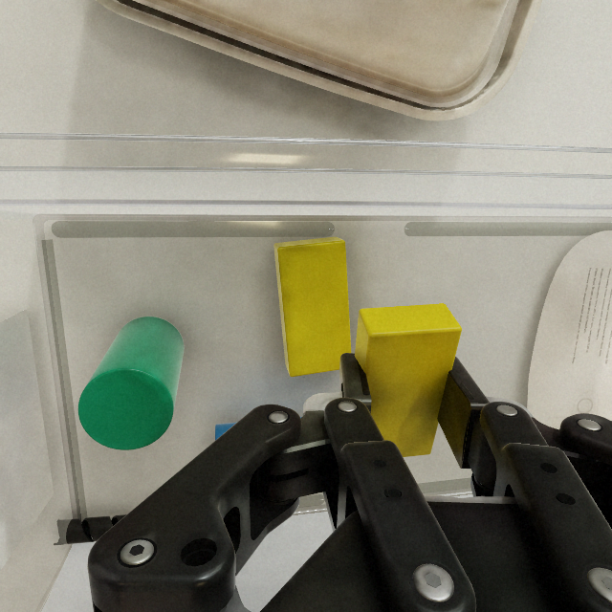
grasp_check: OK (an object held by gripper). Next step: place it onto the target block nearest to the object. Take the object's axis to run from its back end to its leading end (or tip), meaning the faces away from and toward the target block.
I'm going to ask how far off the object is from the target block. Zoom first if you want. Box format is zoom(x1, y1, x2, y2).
zoom(180, 190, 540, 550)
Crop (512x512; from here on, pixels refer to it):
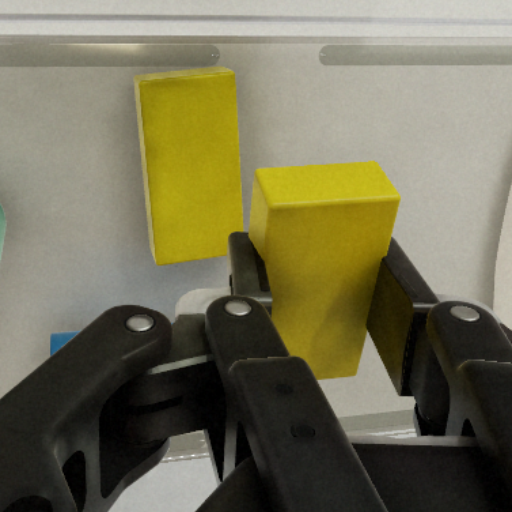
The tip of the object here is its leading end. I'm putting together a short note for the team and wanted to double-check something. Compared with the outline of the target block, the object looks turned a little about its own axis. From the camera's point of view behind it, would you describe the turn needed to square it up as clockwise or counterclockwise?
Counterclockwise
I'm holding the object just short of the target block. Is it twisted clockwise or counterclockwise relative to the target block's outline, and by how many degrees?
Clockwise, 2 degrees.
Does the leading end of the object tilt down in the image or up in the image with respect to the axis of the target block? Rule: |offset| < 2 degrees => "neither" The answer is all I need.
Up
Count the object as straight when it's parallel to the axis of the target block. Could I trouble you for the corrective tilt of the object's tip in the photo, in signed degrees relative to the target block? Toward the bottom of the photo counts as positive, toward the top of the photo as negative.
+18°
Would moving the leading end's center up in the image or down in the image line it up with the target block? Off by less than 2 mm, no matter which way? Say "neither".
Up
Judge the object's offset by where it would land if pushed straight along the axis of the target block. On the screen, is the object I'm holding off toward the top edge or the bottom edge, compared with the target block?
bottom
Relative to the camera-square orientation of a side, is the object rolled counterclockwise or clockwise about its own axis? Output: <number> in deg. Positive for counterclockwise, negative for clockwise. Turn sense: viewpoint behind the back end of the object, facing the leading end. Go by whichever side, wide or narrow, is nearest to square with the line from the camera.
-24
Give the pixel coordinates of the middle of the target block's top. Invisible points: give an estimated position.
x=195, y=172
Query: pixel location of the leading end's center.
x=300, y=260
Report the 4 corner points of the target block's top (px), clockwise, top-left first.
x=138, y=81, x=236, y=70, x=246, y=254, x=156, y=268
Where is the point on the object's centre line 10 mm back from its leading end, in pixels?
x=312, y=287
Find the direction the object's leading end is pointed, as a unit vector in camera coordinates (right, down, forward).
[-0.13, -0.55, 0.82]
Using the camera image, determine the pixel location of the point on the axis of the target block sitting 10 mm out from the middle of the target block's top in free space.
x=202, y=181
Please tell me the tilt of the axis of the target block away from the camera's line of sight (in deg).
20 degrees
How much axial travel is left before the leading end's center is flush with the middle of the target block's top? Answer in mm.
44 mm
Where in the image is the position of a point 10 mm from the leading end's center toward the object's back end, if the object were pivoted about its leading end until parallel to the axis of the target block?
x=316, y=276
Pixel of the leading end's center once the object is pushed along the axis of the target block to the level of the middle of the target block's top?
x=250, y=204
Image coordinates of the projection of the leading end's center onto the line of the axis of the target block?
x=233, y=221
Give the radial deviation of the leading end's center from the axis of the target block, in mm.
22 mm
